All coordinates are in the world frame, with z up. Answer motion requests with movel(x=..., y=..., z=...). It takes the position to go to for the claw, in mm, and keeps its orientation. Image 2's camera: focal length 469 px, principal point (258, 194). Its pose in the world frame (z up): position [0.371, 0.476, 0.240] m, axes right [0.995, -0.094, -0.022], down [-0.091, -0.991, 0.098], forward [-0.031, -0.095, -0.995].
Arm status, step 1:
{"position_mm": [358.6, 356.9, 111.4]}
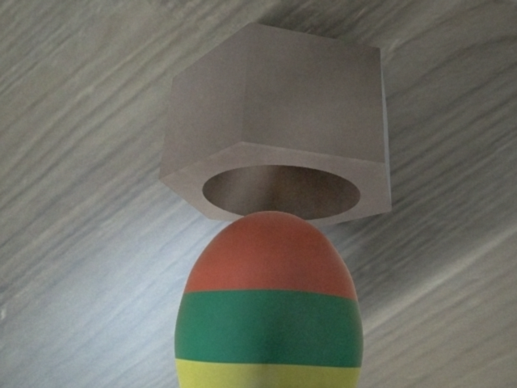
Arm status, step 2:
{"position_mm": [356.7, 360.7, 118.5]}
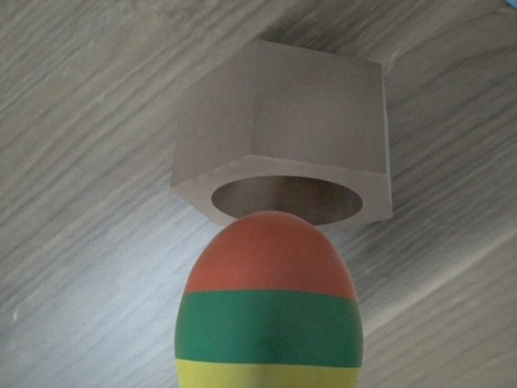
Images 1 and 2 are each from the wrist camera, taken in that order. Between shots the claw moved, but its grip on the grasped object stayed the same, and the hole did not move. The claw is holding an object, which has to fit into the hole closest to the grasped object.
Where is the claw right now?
[356.7, 360.7, 118.5]
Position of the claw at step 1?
[358.6, 356.9, 111.4]
